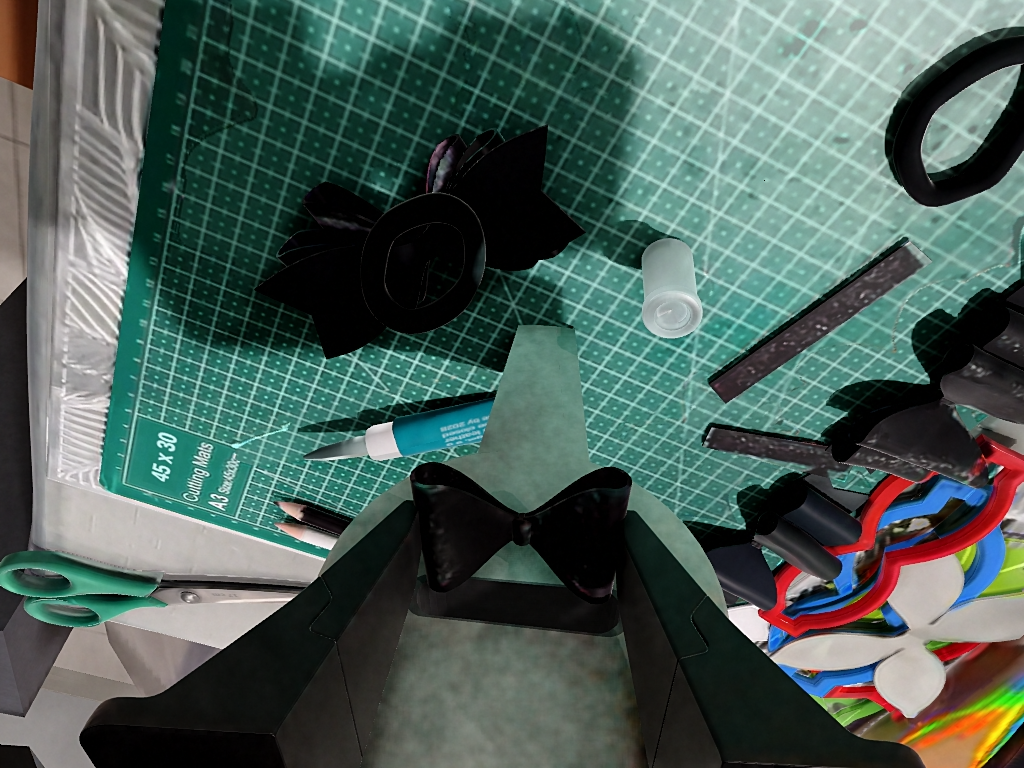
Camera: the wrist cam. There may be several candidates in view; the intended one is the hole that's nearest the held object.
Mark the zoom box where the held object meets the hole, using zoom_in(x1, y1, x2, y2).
zoom_in(320, 408, 680, 768)
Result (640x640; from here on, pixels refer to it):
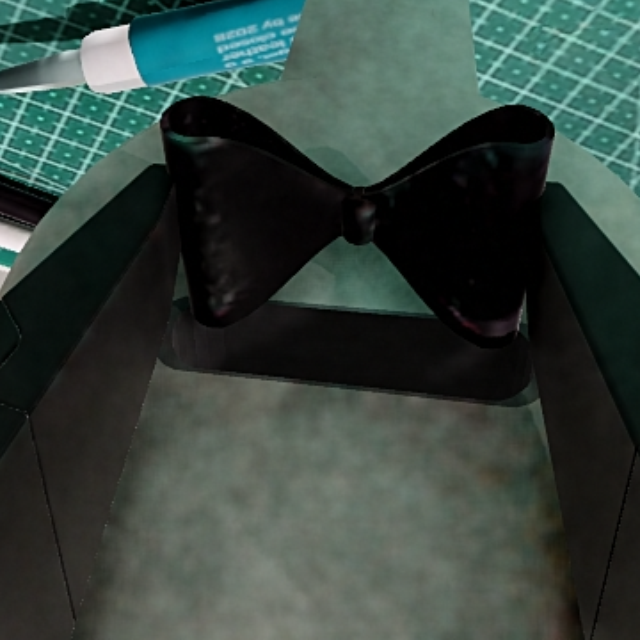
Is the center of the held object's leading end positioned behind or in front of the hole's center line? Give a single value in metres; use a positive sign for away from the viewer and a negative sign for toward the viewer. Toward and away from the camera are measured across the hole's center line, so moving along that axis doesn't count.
+0.0038
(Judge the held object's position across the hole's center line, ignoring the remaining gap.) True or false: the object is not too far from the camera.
False
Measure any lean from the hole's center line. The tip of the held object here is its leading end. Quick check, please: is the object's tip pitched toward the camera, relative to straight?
Yes
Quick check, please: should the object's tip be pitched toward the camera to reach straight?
No
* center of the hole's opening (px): x=352, y=348
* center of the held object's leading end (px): x=352, y=318
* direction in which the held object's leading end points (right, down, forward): [-0.01, 0.86, 0.51]
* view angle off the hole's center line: 30°
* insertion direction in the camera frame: [-0.01, 0.73, 0.68]
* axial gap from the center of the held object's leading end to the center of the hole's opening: 0.0013 m
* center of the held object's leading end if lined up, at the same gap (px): x=352, y=343
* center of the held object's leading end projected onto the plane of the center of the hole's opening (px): x=352, y=323
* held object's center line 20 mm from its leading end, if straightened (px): x=354, y=231
